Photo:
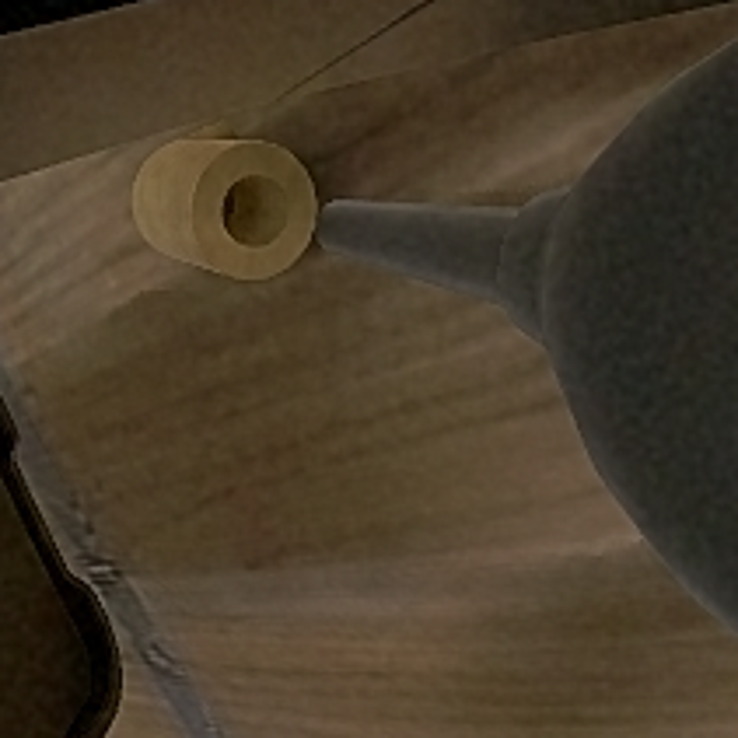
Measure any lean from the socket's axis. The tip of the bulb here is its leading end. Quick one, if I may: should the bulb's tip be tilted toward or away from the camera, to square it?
Away
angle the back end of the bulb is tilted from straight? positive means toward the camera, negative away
-4°
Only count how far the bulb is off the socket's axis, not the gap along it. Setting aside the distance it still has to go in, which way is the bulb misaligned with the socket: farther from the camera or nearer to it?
Farther
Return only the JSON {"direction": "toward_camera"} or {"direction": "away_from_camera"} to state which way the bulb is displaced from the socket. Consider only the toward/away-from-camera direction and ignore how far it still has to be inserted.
{"direction": "away_from_camera"}
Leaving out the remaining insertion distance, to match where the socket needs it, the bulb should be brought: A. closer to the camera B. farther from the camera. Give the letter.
A
